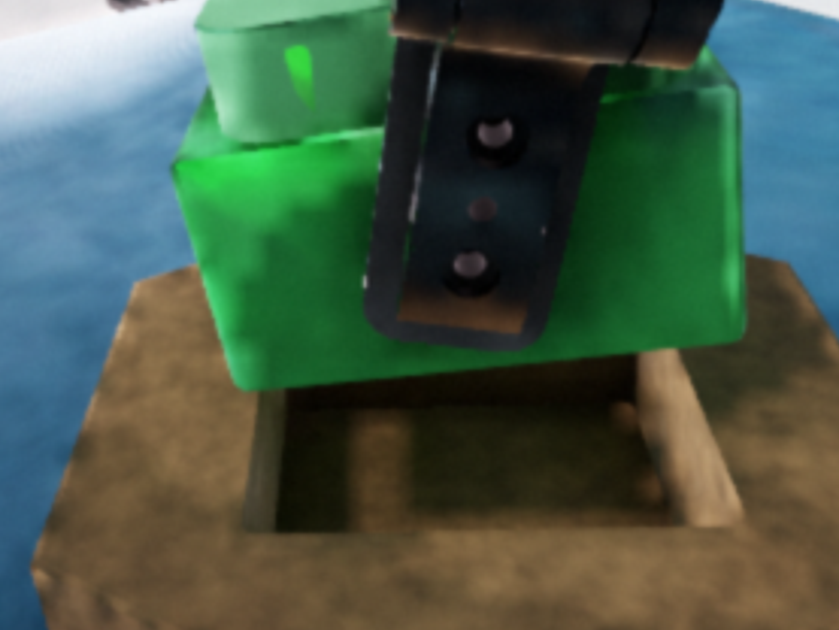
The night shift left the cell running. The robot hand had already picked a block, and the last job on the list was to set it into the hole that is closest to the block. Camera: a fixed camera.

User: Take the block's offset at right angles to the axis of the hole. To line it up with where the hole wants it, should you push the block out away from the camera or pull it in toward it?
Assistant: Pull in
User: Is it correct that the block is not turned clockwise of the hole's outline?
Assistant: No
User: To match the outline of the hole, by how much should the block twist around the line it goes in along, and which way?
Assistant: Anticlockwise, 3°.
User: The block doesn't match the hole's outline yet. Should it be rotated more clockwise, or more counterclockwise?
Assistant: It should be rotated more counterclockwise.
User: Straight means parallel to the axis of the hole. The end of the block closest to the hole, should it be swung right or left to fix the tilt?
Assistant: It should be swung left.
